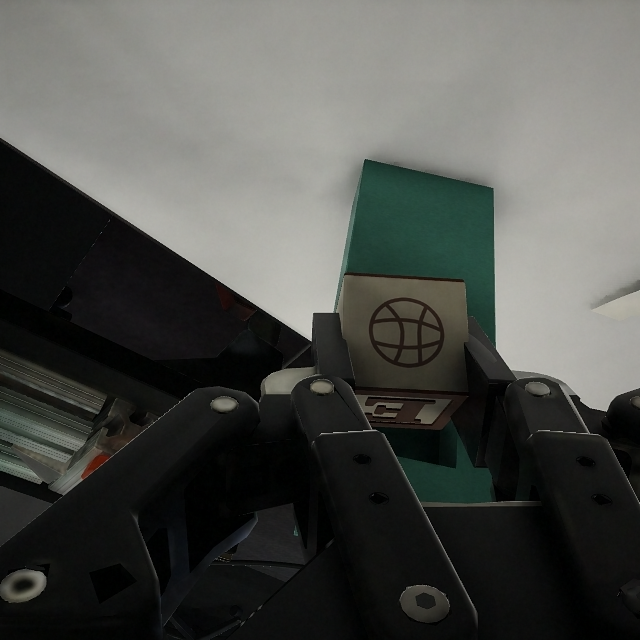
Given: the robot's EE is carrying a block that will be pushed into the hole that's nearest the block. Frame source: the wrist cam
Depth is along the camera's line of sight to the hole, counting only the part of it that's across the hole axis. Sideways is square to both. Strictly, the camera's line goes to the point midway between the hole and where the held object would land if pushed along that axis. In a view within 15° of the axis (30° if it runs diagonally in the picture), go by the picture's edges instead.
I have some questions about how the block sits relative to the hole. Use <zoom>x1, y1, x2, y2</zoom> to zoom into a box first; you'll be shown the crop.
<zoom>200, 210, 520, 530</zoom>
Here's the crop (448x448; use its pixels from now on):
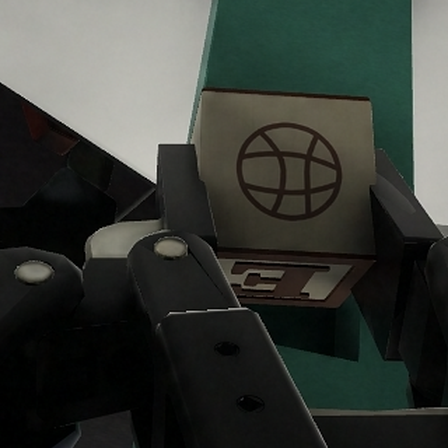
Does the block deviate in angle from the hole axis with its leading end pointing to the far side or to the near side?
Far side
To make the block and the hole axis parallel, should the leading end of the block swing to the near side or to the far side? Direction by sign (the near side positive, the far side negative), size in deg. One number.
14
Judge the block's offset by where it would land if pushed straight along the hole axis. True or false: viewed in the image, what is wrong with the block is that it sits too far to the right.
False
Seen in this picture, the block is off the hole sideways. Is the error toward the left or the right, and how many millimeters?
Toward the left, 9 mm
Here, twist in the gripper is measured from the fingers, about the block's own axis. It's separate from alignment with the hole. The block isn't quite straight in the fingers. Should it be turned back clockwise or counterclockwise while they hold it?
It should be turned back counterclockwise, 3 degrees.
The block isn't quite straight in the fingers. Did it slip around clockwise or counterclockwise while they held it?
It slipped around clockwise, 3 degrees.
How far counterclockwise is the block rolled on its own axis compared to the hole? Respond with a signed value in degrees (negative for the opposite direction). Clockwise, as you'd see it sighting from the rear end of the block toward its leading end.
8
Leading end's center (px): [260, 230]
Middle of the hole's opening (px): [287, 277]
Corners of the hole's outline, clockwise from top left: [221, 200], [362, 231], [358, 362], [203, 329]
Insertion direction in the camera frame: [-0.16, 0.60, 0.79]
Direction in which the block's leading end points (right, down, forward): [-0.07, 0.41, 0.91]
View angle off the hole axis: 34°
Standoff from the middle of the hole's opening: 12 mm
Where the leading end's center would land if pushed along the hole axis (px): [246, 262]
